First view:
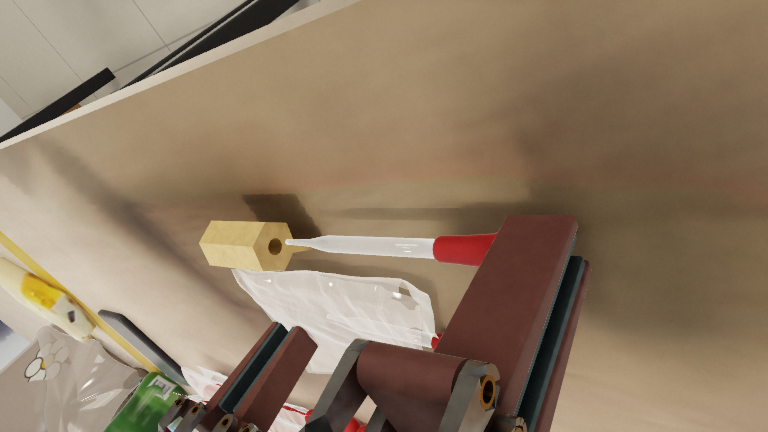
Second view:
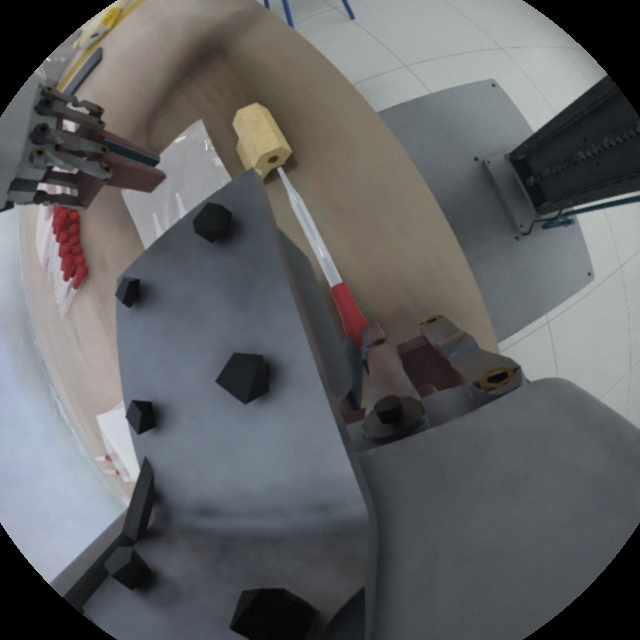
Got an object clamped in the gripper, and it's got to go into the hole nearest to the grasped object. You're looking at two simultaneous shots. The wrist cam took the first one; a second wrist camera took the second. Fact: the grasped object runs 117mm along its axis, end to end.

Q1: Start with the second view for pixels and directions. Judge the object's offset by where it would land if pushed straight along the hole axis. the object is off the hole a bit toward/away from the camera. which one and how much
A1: away, 3 mm
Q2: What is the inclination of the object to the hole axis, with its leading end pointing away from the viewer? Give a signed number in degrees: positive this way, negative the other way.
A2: -1
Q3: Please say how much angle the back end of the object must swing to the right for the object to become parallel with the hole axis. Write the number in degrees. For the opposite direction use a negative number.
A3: 0
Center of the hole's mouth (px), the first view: [275, 246]
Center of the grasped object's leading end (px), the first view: [287, 241]
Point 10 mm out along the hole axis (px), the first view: [290, 247]
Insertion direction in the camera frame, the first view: [-0.78, -0.01, 0.63]
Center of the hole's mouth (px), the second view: [273, 159]
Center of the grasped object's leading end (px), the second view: [279, 168]
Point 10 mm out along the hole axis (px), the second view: [279, 172]
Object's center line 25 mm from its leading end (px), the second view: [296, 201]
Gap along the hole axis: 6 mm
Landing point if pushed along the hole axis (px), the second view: [275, 161]
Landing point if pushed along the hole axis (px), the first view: [278, 241]
